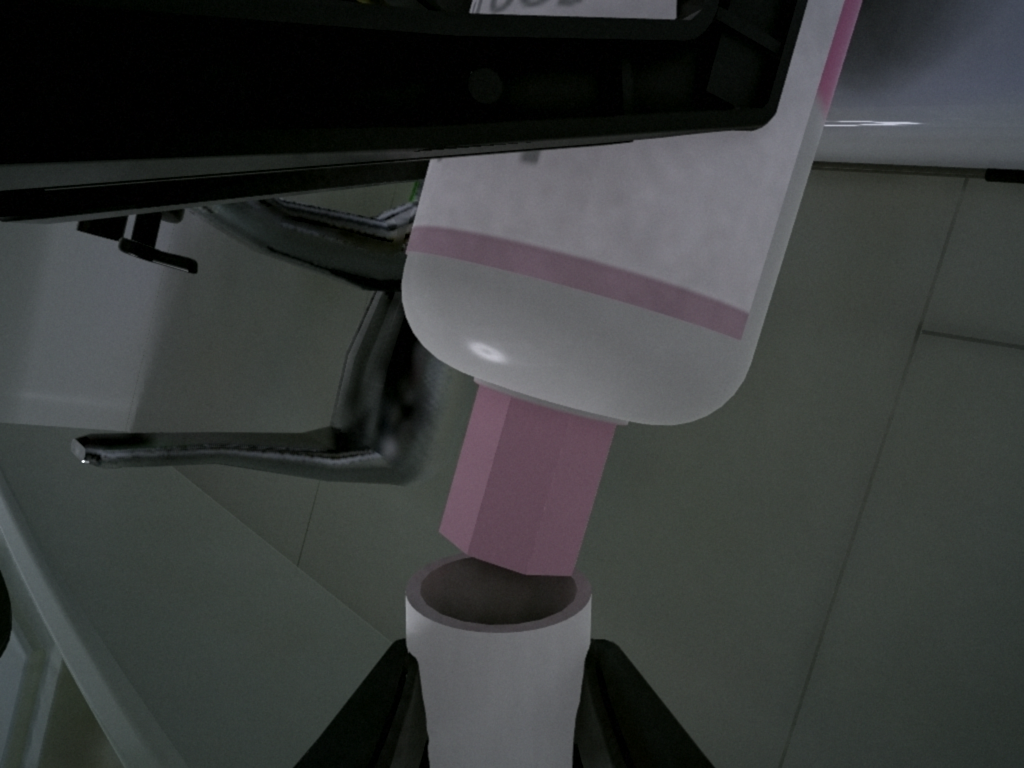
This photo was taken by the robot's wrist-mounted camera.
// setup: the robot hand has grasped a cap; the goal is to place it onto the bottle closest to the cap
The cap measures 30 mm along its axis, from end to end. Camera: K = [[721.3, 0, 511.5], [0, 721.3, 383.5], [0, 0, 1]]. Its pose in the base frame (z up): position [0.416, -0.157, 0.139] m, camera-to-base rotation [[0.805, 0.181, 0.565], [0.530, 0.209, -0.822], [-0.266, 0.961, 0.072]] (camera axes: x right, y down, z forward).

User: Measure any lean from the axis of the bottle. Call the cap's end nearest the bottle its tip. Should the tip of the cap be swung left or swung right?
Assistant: It should be swung right.

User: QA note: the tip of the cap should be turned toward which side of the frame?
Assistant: Right

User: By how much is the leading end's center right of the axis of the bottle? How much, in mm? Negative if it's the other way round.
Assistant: 0

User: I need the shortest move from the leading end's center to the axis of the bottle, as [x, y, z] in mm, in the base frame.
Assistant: [0.1, -0.2, 0.0]

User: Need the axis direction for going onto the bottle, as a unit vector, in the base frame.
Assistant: [0.00, 0.00, -1.00]

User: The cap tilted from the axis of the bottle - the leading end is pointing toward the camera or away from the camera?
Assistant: Toward

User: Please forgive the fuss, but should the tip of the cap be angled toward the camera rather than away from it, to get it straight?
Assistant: No

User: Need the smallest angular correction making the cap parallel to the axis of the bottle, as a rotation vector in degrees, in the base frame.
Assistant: [4, -15, 0]

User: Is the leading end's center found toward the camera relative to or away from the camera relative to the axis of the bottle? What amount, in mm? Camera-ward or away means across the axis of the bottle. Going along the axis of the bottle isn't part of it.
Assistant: 0 mm
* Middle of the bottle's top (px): (509, 546)
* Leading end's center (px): (498, 586)
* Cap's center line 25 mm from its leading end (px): (497, 761)
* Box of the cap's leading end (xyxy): [405, 549, 591, 632]
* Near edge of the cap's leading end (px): (488, 632)
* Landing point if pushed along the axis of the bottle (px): (509, 547)
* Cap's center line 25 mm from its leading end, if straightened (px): (447, 766)
